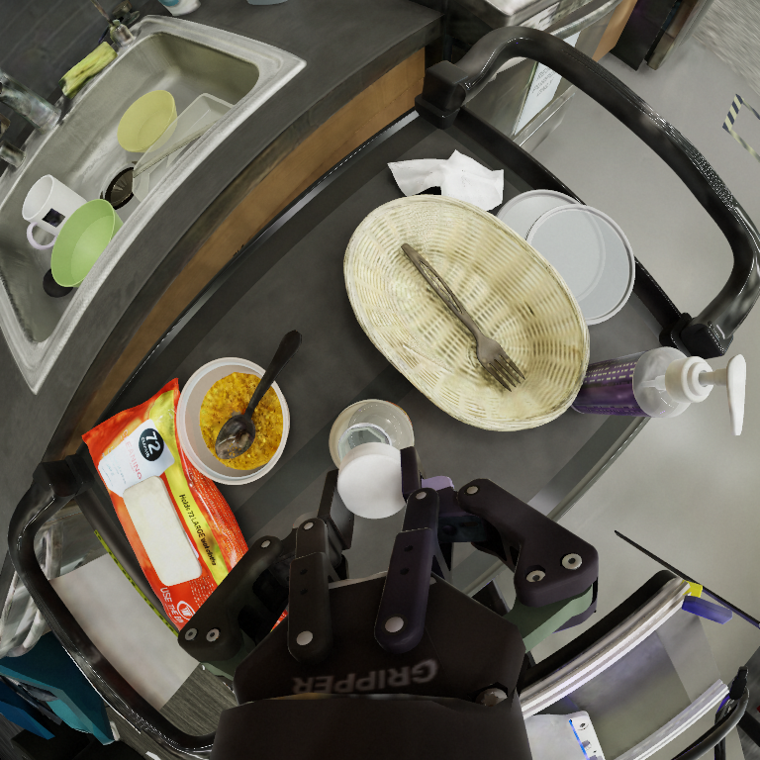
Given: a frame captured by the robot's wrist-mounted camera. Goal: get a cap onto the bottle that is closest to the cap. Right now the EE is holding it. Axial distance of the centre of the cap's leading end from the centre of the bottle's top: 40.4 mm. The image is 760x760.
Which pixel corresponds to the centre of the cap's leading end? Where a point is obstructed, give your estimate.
(374, 474)
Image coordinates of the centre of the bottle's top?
(361, 451)
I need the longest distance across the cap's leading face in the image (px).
71
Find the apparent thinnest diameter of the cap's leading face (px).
62
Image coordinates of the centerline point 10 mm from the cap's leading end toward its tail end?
(374, 484)
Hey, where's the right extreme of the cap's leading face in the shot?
(410, 473)
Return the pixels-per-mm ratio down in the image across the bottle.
1.7
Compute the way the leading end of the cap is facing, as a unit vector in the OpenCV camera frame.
[-0.02, -0.25, 0.97]
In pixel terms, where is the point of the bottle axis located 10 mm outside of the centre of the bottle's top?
(359, 453)
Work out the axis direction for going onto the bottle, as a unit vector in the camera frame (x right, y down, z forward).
[0.09, 0.06, 0.99]
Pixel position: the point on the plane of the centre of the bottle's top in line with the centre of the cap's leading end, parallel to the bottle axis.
(381, 461)
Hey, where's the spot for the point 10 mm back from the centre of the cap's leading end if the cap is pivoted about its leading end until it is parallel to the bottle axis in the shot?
(372, 478)
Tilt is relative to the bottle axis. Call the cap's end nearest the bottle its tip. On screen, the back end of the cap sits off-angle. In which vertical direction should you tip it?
Up
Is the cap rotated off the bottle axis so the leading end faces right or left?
left
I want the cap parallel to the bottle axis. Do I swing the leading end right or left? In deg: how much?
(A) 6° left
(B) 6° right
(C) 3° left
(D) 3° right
B
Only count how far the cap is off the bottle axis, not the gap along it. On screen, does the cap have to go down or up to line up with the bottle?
Up
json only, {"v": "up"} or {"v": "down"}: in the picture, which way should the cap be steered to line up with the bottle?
{"v": "up"}
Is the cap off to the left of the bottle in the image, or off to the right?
It's off to the right.
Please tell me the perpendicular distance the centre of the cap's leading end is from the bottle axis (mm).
13.0
